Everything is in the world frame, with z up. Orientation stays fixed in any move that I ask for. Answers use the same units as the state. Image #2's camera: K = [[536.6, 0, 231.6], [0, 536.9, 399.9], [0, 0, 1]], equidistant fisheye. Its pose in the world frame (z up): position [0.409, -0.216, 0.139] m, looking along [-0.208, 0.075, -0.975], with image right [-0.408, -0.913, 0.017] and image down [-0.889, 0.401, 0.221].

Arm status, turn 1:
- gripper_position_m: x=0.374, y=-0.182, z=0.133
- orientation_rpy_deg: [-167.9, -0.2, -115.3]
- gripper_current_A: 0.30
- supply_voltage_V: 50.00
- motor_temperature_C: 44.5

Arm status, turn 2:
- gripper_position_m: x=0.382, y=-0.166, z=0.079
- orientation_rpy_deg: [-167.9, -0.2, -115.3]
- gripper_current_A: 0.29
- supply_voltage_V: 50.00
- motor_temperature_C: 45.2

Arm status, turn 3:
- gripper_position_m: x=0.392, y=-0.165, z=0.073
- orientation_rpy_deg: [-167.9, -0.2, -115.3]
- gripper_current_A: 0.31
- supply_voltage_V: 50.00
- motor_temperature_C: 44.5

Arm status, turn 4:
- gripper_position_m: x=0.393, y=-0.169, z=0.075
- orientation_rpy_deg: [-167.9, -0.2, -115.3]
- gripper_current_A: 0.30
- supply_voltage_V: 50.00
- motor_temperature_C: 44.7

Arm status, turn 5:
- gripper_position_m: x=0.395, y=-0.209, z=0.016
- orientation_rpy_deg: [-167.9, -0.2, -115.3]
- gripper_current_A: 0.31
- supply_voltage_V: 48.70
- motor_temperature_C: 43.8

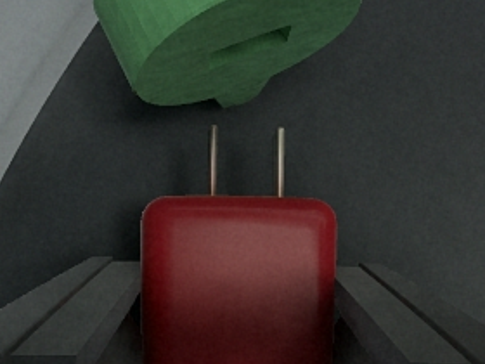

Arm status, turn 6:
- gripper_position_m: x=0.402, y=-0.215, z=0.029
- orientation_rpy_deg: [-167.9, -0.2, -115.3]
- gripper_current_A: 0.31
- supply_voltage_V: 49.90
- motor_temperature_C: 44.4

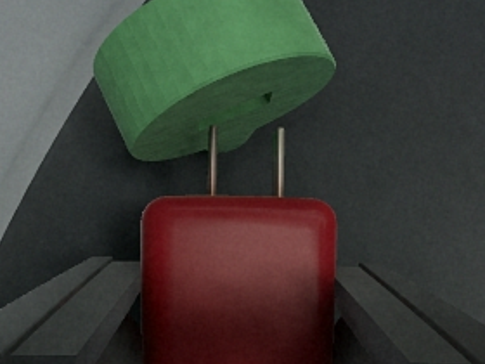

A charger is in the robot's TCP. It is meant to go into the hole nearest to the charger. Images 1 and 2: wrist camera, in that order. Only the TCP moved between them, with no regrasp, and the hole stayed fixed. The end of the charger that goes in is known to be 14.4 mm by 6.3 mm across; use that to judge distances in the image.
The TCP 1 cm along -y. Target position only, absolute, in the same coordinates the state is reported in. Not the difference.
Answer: x=0.402, y=-0.225, z=0.029
